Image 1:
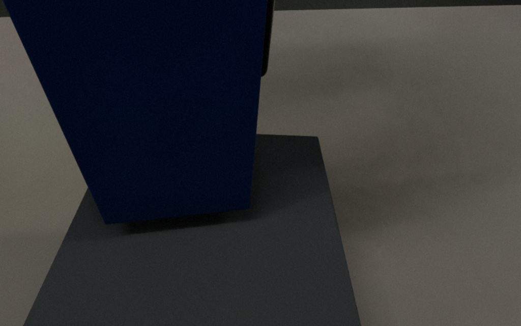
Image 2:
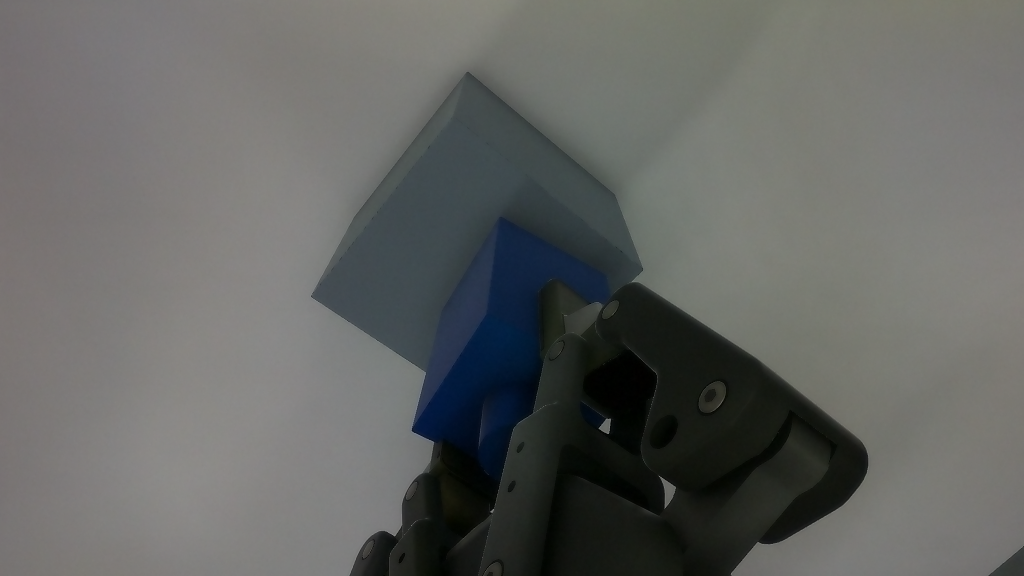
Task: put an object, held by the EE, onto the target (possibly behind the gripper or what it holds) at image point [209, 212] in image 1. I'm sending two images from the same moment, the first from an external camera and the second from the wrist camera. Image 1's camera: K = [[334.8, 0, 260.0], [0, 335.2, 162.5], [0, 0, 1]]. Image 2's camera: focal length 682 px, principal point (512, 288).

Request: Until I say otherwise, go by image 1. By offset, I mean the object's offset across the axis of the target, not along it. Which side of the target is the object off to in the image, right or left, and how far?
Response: Left, 9 mm
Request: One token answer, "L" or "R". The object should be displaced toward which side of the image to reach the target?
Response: R
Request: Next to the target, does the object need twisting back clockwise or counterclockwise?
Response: clockwise
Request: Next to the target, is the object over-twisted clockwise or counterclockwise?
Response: counterclockwise
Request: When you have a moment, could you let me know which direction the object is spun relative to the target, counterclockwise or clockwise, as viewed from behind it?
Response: Counterclockwise
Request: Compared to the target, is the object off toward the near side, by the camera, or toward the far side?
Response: Toward the far side, 15 mm.
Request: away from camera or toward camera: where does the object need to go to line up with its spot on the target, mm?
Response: toward camera, 15 mm
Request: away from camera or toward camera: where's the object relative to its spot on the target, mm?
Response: away from camera, 15 mm
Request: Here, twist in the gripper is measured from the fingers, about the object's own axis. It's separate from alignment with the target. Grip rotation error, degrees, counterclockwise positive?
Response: +9°
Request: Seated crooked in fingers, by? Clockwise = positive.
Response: -9°
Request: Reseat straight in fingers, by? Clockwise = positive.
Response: +9°
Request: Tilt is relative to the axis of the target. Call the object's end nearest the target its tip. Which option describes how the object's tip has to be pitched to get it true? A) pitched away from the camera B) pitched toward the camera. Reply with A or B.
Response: B
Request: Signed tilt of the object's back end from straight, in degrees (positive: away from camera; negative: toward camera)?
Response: -2°
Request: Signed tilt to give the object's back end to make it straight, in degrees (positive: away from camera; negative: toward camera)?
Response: +2°
